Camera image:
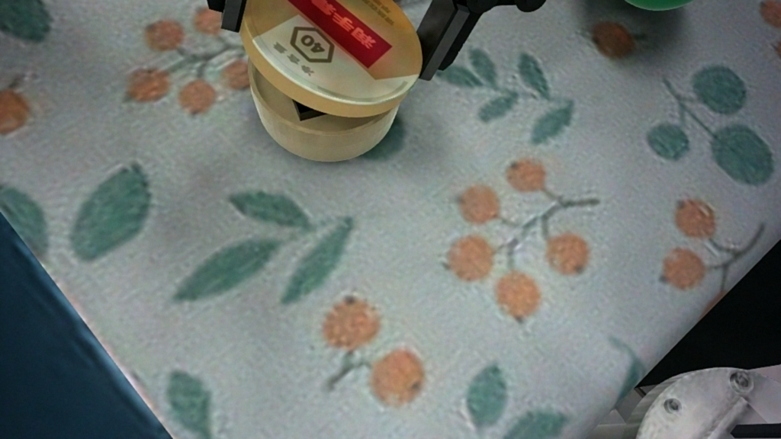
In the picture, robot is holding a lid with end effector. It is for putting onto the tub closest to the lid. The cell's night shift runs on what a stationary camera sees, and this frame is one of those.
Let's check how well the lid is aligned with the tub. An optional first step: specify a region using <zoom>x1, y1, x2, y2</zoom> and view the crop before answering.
<zoom>200, 0, 530, 330</zoom>
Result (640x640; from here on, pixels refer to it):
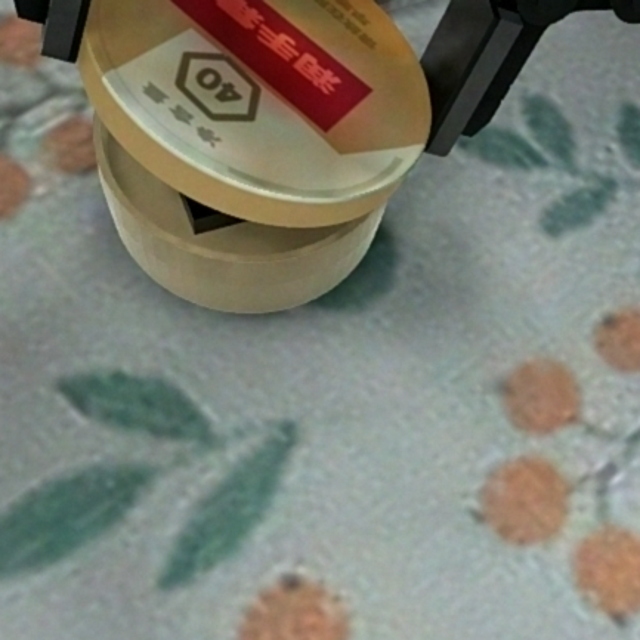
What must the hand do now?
Swing the lid's top 17 degrees left and 9 degrees to the near side, pivoting on its bottom. Then guide it straight on.
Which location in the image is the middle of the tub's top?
(248, 128)
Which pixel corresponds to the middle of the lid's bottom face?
(253, 87)
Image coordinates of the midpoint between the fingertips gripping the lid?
(250, 91)
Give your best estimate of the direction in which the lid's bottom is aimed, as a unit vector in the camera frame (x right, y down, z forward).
[-0.39, 0.48, 0.79]
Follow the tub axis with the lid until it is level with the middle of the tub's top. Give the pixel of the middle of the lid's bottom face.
(252, 125)
